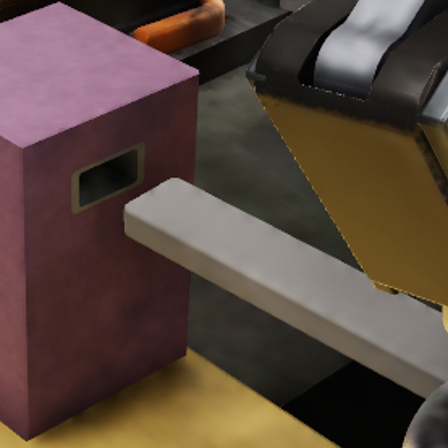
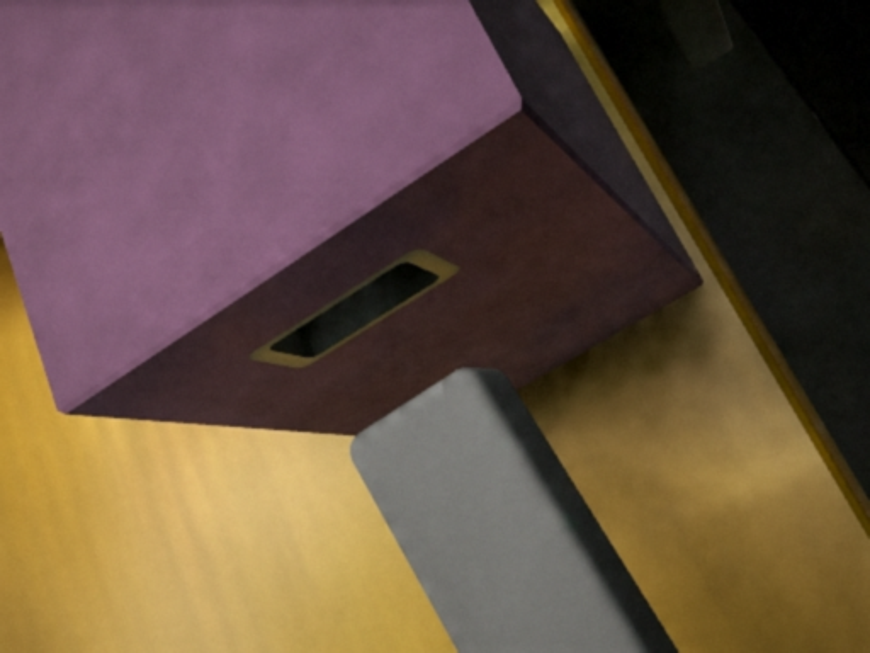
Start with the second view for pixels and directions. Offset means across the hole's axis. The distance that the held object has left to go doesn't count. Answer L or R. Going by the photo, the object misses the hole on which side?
R

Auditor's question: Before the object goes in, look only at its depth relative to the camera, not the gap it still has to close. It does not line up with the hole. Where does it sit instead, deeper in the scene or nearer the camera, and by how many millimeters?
Deeper in the scene, 2 mm

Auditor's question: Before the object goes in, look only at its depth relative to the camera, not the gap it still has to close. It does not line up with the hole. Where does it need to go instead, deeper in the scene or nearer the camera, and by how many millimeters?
Nearer the camera, 2 mm

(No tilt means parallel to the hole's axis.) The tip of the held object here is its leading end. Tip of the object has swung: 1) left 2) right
1

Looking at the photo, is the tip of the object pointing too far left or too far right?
It's pointing too far left.
